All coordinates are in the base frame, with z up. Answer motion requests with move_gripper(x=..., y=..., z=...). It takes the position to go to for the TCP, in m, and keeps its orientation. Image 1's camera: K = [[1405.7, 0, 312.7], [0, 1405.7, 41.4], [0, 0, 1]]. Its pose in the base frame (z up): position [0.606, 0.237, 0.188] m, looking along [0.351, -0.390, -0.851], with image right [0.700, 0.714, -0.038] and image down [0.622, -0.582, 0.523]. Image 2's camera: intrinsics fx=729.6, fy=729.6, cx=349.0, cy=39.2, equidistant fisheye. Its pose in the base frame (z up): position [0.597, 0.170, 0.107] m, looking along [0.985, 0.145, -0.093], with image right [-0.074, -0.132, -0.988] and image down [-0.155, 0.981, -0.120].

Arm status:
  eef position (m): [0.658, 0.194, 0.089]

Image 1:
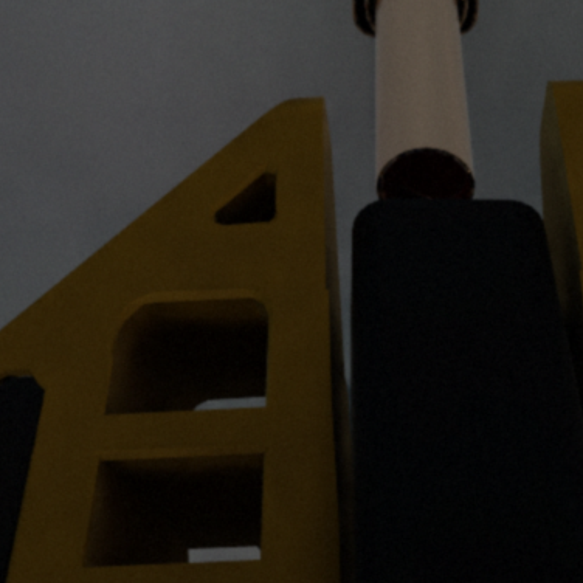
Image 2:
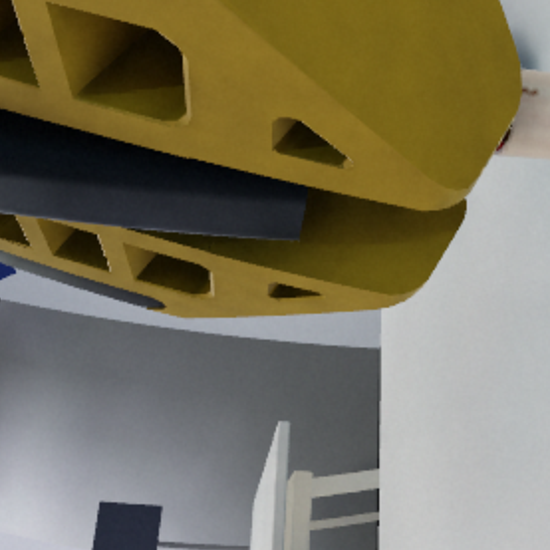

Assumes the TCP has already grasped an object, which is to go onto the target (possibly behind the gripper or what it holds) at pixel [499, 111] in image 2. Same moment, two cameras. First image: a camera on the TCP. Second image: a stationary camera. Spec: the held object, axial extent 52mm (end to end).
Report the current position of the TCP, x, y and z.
[0.658, 0.194, 0.089]
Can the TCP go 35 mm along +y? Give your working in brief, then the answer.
Now at [0.658, 0.194, 0.089]
Move by [0.000, 0.035, 0.000]
x: 0.658 + 0.000 = 0.658
y: 0.194 + 0.035 = 0.229
z: 0.089 + 0.000 = 0.089
=> move_gripper(x=0.658, y=0.229, z=0.089)
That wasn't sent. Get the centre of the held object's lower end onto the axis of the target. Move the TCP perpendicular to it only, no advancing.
move_gripper(x=0.662, y=0.189, z=0.089)
